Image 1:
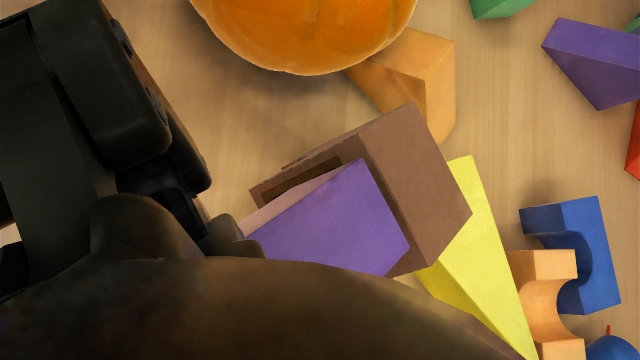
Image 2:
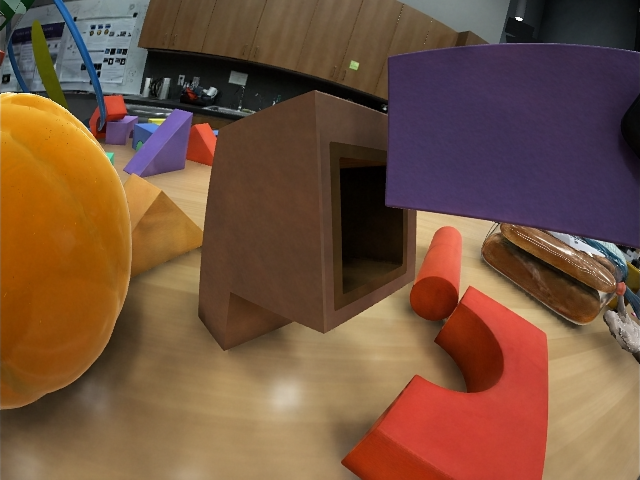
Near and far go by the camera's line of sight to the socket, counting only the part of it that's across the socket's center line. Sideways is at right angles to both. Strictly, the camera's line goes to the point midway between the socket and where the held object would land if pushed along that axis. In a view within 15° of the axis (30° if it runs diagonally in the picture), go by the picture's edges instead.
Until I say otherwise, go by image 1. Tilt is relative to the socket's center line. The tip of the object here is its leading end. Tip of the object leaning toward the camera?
Yes

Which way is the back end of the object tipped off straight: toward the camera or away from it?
The back end is tipped away from the camera.

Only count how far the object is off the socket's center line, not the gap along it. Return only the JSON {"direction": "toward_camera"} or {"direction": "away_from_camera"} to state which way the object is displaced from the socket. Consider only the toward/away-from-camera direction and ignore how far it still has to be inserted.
{"direction": "toward_camera"}

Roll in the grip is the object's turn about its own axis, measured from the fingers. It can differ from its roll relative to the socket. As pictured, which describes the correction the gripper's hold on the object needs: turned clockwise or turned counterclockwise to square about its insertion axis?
It needs to be turned clockwise.
